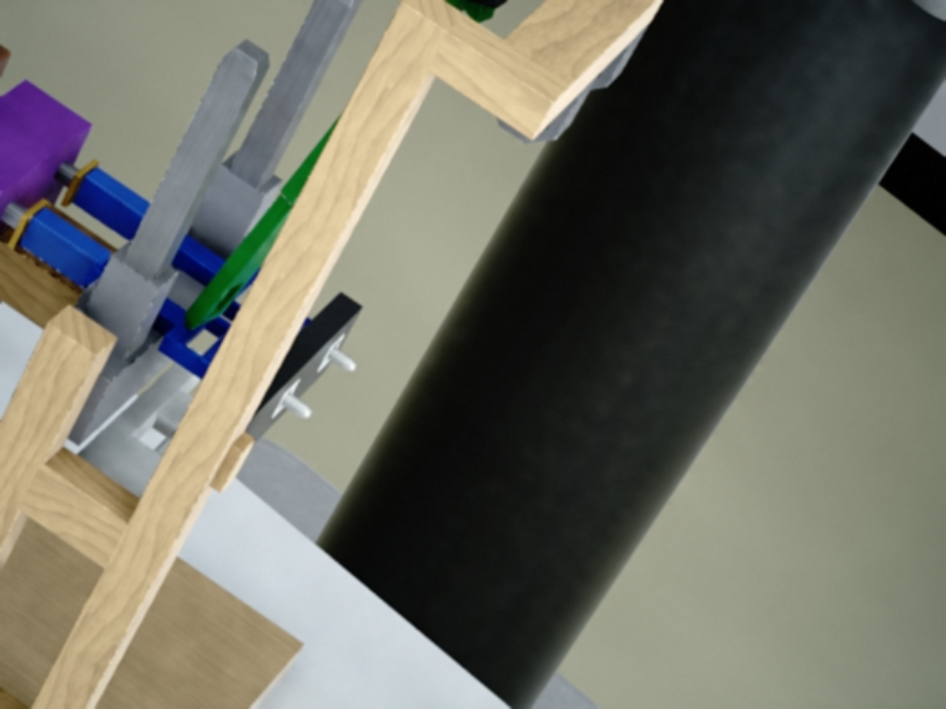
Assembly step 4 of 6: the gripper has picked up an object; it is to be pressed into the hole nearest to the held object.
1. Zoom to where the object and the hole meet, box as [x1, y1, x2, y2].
[110, 180, 290, 360]
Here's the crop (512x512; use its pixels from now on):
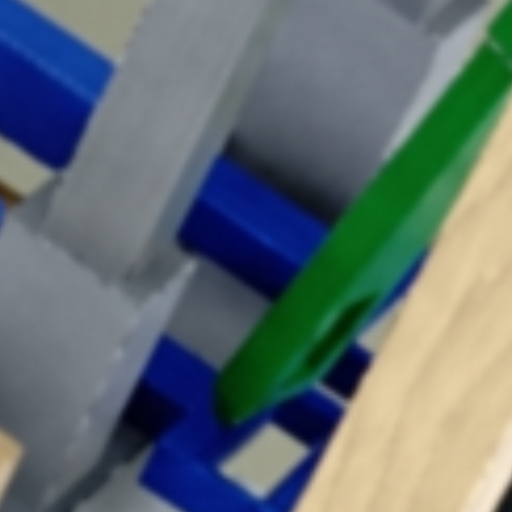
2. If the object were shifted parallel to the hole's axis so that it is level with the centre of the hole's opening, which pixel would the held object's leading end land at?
(237, 420)
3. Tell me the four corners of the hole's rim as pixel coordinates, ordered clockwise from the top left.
(204, 456), (286, 380), (345, 420), (265, 497)
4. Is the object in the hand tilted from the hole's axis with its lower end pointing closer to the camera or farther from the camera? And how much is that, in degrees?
Farther, 2°
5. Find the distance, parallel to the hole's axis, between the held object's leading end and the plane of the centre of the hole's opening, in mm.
1.5 mm
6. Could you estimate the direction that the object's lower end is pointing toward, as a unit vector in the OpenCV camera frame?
[-0.55, 0.62, 0.57]
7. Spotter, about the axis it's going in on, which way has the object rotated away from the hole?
Clockwise
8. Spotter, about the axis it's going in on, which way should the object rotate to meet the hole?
Counterclockwise
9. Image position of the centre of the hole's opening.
(275, 438)
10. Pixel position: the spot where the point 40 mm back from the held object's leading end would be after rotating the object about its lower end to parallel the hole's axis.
(401, 103)
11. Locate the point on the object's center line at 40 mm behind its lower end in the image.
(454, 144)
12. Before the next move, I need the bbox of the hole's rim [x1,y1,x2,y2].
[204, 380, 345, 497]
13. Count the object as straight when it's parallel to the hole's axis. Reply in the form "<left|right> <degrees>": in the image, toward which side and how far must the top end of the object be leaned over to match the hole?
left 9
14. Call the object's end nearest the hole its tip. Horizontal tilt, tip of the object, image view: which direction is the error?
Left
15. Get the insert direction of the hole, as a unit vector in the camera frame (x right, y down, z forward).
[-0.42, 0.72, 0.56]
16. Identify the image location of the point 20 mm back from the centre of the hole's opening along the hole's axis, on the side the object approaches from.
(353, 287)
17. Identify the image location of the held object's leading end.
(243, 409)
